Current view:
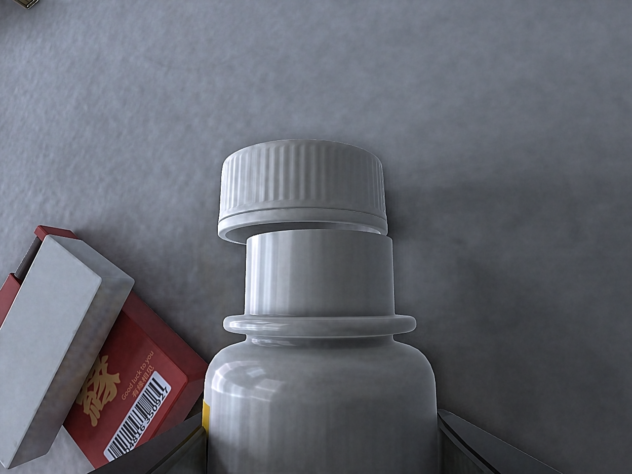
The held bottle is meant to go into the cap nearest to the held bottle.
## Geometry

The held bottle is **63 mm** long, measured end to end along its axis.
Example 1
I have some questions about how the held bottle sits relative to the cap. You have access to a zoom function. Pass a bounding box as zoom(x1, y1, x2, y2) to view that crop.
zoom(140, 84, 530, 474)
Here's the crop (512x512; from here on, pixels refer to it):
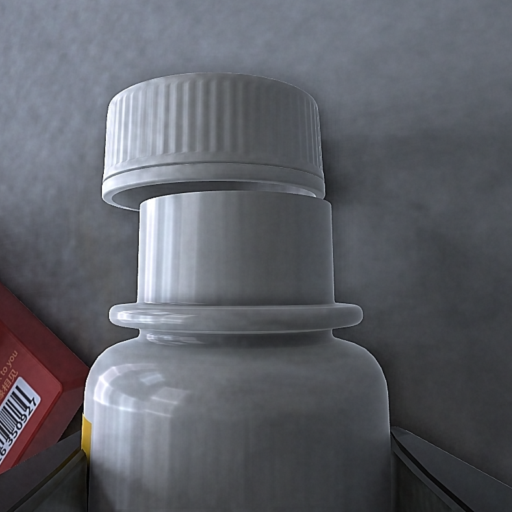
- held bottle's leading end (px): (235, 208)
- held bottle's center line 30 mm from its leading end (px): (235, 450)
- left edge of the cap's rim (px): (113, 201)
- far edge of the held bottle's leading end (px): (233, 220)
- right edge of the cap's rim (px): (315, 199)
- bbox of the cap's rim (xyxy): [111, 180, 315, 214]
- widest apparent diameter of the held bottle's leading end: 190 px
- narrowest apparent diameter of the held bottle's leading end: 30 px
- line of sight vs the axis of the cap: 81°
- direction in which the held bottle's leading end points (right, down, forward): [0.00, -0.99, 0.17]
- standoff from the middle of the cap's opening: 2.4 mm
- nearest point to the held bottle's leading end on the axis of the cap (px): (214, 216)
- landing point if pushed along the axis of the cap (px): (235, 190)
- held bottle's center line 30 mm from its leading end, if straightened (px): (238, 450)
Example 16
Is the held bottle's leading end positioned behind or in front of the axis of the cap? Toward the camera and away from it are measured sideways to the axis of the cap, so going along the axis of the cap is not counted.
in front
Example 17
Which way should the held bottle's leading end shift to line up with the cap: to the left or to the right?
left
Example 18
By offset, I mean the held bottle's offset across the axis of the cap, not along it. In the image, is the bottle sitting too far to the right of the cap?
Yes
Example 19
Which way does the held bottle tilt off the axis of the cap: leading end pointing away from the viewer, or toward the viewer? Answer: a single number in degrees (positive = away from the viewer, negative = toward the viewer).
0
